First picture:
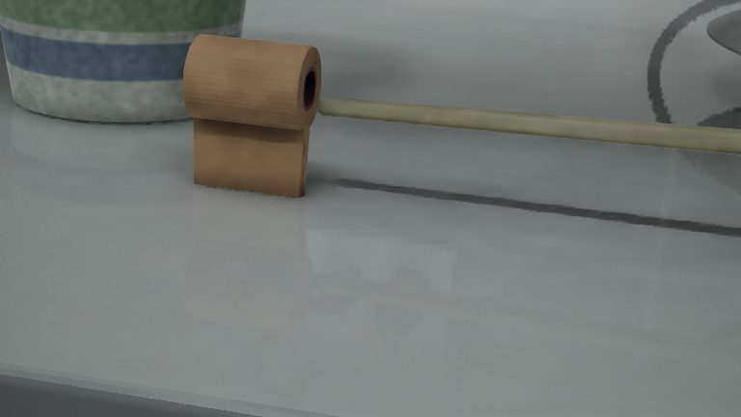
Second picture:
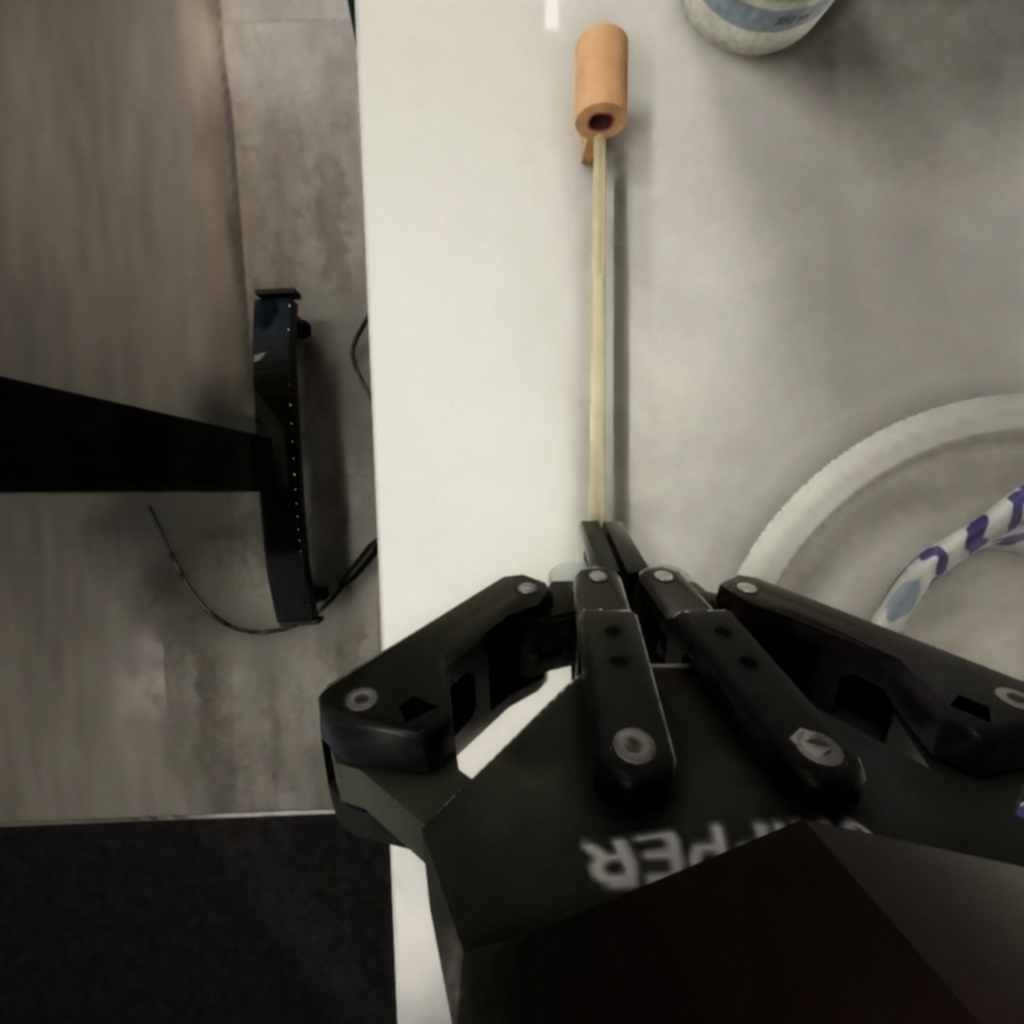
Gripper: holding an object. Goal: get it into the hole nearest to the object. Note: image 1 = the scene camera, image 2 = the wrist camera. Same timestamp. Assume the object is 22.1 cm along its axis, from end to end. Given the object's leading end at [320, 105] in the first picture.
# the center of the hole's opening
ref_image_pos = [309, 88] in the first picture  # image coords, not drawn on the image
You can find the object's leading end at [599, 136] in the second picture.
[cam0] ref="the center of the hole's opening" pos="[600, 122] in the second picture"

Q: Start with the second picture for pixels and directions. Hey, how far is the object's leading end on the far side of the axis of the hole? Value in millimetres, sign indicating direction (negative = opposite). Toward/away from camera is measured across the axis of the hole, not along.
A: 3.4

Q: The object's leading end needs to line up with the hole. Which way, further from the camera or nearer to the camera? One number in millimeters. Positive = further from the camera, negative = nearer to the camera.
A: -3.4

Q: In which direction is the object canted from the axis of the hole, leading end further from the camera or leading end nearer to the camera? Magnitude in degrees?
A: 2° further

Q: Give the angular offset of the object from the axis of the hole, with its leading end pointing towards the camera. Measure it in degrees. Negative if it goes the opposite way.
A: -2
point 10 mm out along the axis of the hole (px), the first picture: [357, 94]
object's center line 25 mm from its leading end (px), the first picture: [441, 116]
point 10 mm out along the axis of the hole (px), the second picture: [600, 153]
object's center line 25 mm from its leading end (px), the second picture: [599, 210]
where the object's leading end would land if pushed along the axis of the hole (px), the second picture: [600, 129]
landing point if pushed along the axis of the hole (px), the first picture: [309, 104]
